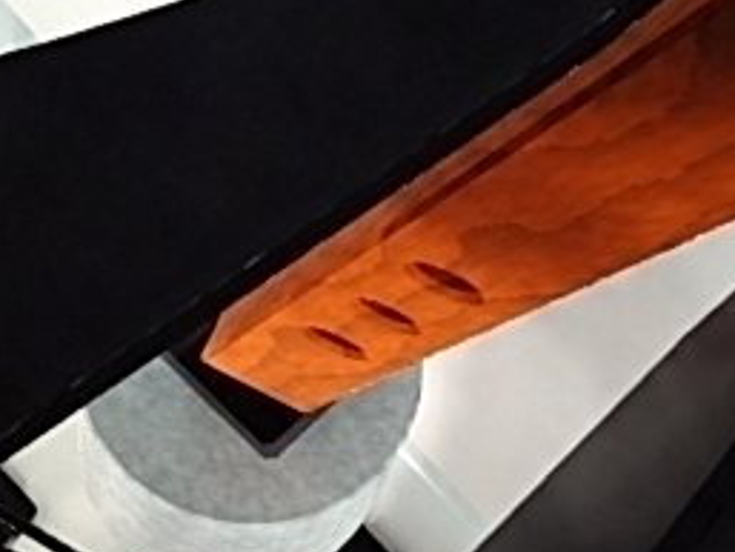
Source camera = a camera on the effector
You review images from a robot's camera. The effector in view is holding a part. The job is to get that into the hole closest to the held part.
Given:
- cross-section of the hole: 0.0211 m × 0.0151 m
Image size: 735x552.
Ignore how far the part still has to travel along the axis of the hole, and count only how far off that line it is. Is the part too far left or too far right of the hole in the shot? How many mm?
Right, 2.2 mm

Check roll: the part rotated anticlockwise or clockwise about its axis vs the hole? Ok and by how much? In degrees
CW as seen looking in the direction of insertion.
21.5° anticlockwise

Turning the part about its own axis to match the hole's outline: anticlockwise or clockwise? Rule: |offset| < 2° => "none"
Clockwise

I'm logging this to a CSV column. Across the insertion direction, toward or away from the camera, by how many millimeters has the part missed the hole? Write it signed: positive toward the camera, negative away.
2.0

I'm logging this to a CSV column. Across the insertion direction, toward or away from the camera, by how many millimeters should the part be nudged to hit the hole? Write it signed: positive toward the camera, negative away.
-2.0

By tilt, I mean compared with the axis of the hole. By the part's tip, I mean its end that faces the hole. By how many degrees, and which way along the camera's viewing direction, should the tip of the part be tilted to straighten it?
8.8° toward the camera

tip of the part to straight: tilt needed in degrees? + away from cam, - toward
-8.8°

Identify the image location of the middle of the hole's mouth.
(251, 356)

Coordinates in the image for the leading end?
(269, 354)

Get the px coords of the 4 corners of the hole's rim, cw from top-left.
(155, 339), (236, 267), (346, 374), (266, 448)

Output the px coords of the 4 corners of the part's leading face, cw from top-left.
(230, 292), (338, 348), (307, 416), (197, 360)

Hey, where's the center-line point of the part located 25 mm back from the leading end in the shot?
(315, 326)

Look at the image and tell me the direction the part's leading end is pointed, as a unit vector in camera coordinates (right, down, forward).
[-0.28, 0.15, 0.95]

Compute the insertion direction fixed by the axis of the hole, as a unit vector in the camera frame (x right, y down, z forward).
[-0.14, 0.34, 0.93]

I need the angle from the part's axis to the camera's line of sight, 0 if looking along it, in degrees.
15.0

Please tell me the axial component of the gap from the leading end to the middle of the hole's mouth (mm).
8.3

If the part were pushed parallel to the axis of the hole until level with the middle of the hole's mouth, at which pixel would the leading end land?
(263, 374)

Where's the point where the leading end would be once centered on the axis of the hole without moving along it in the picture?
(256, 336)
